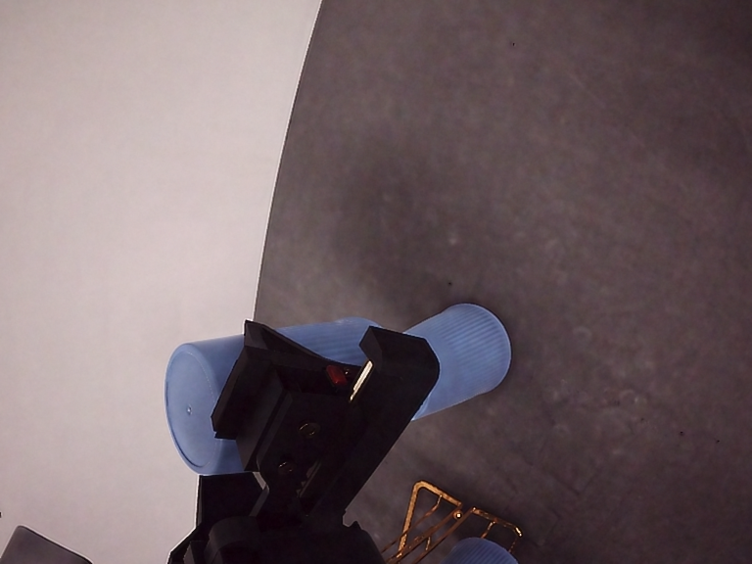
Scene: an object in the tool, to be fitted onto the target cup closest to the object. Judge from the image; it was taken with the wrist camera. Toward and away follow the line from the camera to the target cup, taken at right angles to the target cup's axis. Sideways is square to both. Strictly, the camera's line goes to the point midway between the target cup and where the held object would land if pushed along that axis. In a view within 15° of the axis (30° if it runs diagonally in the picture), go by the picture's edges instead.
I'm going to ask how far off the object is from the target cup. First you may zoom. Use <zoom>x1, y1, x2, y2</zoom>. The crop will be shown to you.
<zoom>150, 200, 490, 540</zoom>
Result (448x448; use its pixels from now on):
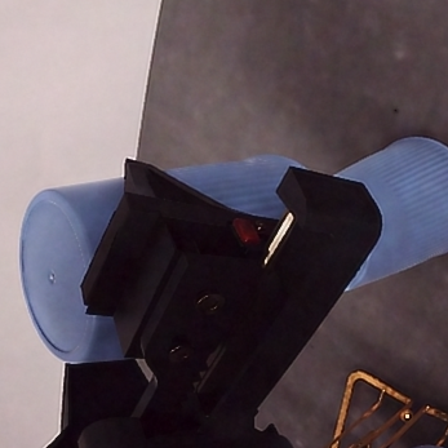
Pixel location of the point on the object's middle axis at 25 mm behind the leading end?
(230, 252)
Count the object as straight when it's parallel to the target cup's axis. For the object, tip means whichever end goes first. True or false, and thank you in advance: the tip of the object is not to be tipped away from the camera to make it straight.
True
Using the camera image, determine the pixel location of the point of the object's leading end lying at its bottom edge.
(297, 332)
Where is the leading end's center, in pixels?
(269, 245)
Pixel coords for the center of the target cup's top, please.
(323, 242)
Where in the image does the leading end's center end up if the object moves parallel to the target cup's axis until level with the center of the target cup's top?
(321, 225)
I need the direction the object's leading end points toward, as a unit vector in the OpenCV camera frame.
[0.60, 0.09, 0.79]
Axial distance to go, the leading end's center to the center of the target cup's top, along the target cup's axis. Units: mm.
38 mm
